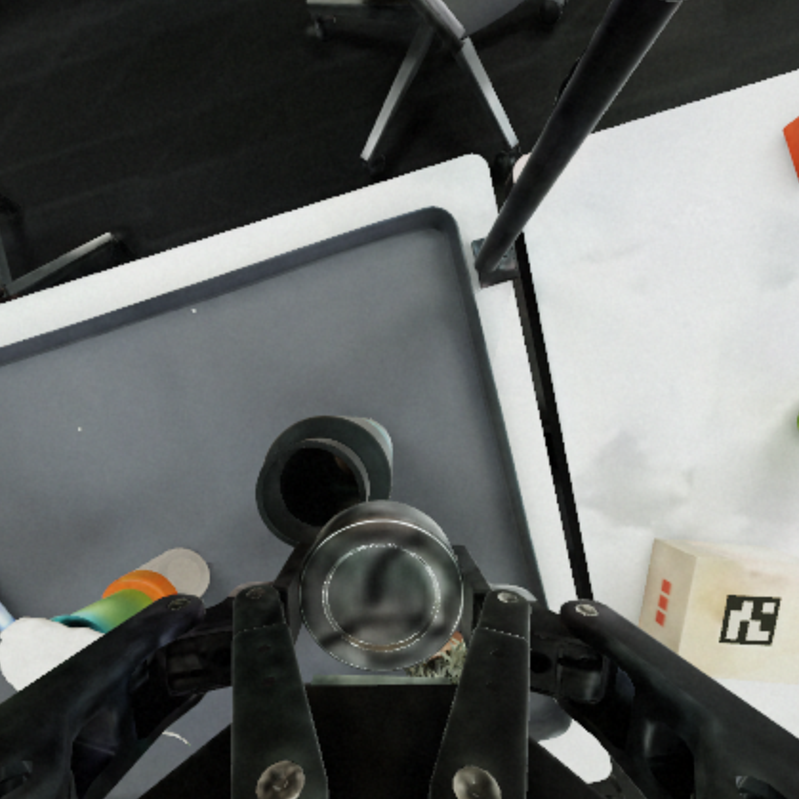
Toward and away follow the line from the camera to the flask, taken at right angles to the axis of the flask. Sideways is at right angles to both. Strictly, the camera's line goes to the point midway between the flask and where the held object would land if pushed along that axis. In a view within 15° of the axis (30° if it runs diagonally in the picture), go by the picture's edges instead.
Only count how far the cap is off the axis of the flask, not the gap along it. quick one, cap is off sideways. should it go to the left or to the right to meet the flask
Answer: to the left
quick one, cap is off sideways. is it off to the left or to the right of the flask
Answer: to the right
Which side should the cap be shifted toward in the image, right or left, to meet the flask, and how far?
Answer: Left, 38.7 mm
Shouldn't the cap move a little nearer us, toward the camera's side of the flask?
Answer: Yes
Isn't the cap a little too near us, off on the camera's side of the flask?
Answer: No
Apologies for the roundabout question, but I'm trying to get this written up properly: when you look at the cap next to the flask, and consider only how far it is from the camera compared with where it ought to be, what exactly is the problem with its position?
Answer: It's too far from the camera
